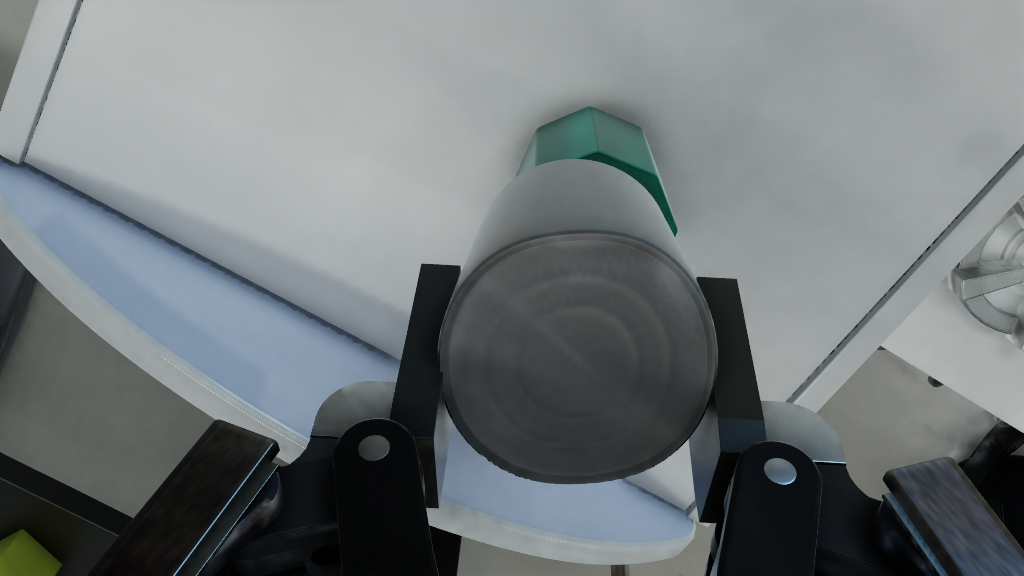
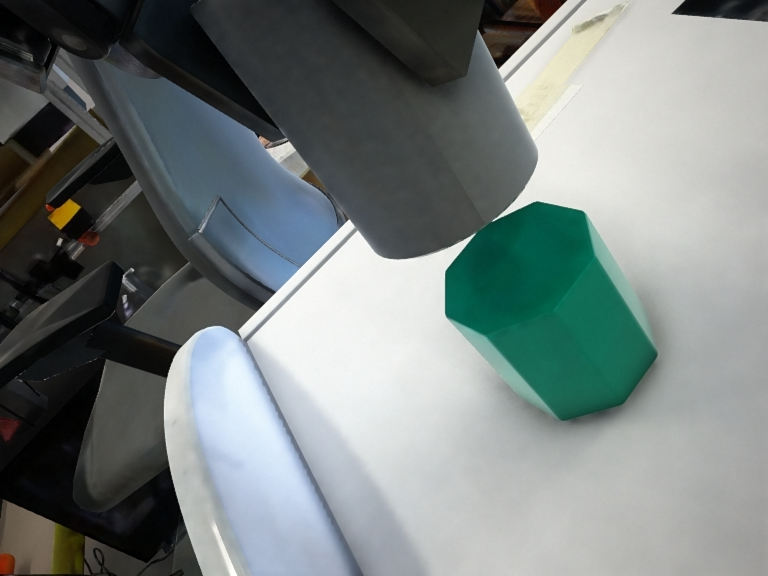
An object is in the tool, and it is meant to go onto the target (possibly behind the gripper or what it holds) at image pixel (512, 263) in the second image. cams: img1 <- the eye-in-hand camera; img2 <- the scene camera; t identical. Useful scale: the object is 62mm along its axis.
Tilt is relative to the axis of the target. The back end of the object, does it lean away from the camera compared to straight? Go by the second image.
Yes

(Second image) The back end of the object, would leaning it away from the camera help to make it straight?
No

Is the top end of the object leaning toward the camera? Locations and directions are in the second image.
No

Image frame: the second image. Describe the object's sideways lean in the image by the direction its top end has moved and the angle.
Right, 5°

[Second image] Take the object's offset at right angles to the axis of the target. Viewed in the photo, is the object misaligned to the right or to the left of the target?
Left

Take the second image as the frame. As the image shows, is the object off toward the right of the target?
No

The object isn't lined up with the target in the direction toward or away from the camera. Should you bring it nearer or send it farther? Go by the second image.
Nearer

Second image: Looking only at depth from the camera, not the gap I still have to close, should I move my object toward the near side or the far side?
Toward the near side.
